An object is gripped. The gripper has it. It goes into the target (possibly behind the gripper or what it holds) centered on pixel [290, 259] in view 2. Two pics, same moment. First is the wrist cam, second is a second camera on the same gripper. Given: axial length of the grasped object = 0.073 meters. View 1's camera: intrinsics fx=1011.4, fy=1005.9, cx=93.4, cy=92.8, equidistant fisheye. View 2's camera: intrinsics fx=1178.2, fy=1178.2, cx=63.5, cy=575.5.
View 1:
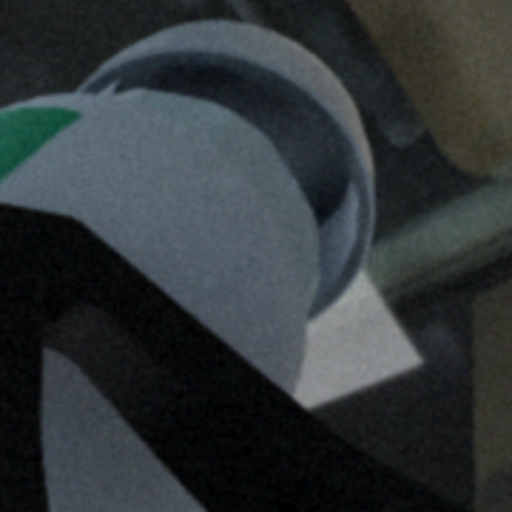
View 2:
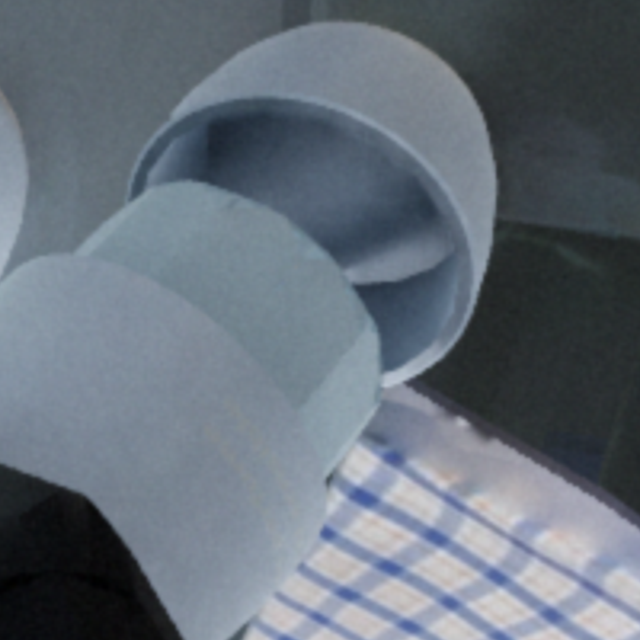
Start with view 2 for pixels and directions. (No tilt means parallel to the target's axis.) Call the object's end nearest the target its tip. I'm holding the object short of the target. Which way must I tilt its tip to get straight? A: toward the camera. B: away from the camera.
B

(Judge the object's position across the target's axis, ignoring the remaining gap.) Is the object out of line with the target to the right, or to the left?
left

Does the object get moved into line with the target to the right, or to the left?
right

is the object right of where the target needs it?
no

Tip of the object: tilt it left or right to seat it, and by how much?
Left by 11°

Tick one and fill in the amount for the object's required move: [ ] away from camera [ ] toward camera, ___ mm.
Toward camera, 1.9 mm

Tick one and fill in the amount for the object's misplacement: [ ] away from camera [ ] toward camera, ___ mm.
Away from camera, 1.9 mm

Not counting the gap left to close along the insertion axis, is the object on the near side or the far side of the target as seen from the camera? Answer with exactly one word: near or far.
far
